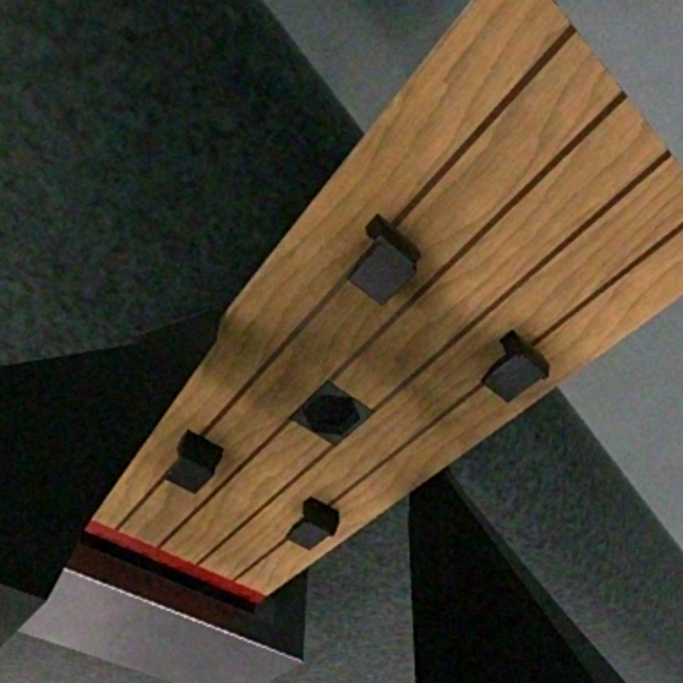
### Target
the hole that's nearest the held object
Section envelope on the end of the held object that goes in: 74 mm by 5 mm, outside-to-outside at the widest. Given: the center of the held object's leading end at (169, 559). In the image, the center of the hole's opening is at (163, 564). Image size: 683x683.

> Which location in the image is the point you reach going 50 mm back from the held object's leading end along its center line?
(250, 483)
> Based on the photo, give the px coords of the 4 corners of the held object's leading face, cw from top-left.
(71, 509), (257, 590), (256, 603), (63, 522)
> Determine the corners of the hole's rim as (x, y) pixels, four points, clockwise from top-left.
(60, 508), (257, 593), (254, 615), (47, 529)
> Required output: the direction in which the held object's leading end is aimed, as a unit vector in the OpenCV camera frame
[-0.63, 0.64, 0.43]
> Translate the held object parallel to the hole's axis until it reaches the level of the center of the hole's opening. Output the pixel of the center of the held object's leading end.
(168, 560)
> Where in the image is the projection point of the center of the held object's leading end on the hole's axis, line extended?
(164, 563)
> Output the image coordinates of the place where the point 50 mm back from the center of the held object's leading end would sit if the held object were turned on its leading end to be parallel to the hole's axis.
(250, 486)
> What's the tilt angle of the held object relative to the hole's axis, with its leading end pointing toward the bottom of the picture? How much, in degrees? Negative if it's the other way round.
1
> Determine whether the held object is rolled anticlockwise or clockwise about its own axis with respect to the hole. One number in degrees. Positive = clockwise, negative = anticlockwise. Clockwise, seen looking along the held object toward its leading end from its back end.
0
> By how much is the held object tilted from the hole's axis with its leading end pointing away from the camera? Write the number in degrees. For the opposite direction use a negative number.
-1
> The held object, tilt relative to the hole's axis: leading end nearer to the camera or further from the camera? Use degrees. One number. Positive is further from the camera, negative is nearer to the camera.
-1
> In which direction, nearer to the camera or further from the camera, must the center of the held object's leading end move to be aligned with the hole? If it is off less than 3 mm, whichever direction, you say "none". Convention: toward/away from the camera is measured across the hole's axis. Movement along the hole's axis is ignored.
none
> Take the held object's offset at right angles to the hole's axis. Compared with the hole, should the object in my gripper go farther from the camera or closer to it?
It should go closer to the camera.
